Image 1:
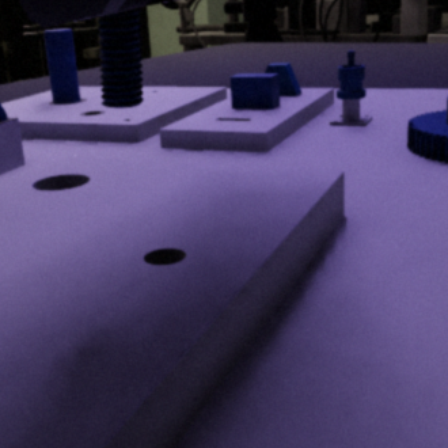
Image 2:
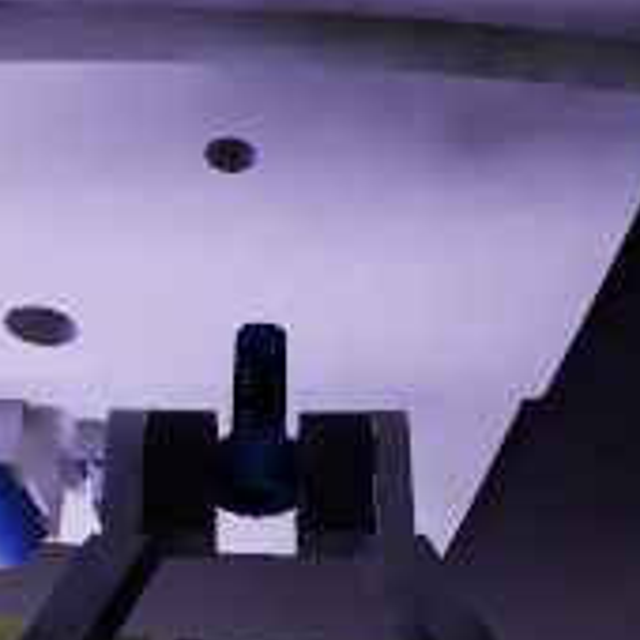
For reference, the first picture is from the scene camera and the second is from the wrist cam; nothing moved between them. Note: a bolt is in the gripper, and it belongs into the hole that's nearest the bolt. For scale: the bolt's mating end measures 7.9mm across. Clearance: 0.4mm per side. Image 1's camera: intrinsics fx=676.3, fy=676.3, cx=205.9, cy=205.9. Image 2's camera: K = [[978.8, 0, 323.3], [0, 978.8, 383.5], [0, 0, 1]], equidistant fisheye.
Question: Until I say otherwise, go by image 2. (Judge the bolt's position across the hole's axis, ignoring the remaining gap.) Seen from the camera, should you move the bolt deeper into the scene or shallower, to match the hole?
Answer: Shallower
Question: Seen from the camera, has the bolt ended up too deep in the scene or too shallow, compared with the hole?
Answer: Too deep
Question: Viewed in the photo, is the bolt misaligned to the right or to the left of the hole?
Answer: Right
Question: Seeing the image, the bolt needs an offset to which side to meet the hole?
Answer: The left
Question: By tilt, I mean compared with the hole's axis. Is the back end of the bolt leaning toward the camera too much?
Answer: Yes
